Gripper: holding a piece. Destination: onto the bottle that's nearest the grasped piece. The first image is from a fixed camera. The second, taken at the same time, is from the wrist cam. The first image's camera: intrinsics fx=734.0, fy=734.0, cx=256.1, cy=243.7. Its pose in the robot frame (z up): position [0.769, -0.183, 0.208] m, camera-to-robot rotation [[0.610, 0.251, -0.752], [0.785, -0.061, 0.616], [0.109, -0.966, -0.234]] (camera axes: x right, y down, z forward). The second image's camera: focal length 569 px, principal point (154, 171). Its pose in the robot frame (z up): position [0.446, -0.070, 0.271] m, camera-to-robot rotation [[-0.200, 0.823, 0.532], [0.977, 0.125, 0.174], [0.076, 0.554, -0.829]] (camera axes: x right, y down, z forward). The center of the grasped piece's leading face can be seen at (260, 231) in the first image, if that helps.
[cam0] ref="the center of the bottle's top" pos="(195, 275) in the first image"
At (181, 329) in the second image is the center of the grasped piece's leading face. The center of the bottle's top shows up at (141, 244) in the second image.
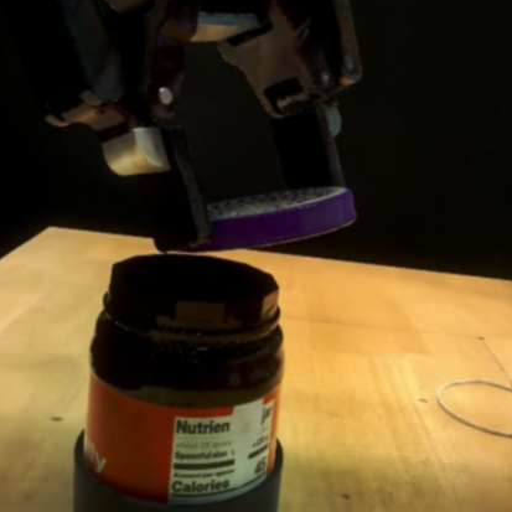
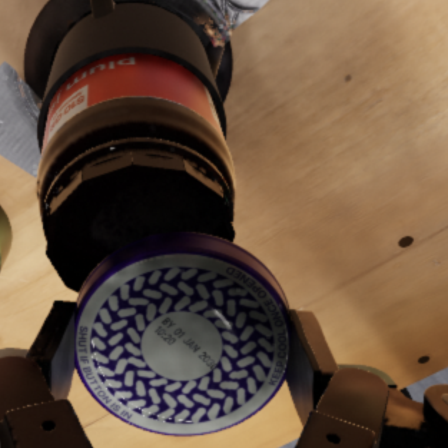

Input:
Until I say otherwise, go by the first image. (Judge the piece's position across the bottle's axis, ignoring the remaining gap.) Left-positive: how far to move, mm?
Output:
21.2 mm
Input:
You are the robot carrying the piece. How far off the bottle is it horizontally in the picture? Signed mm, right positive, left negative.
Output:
+21.2 mm
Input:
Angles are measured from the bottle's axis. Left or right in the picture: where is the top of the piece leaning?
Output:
Left
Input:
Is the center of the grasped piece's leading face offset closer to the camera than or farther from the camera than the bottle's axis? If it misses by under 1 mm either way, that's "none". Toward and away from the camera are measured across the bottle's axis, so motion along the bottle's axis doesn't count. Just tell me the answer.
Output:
Closer
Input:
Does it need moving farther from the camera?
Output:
Yes.
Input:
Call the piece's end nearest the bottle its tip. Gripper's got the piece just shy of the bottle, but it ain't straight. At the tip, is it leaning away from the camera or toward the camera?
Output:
Toward
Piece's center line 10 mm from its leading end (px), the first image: (256, 202)
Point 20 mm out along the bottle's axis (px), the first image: (200, 220)
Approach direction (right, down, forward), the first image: [-0.11, 0.97, 0.23]
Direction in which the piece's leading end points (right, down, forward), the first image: [0.16, 0.98, 0.15]
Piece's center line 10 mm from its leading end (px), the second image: (181, 350)
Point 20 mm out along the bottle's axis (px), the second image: (145, 290)
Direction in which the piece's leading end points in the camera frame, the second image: [0.04, -0.33, 0.94]
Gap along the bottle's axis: 19.5 mm
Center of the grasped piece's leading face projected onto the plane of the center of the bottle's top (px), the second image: (174, 284)
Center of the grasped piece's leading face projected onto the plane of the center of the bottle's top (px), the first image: (254, 284)
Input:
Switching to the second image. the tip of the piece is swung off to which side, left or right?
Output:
right
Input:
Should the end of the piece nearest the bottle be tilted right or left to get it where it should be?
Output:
left
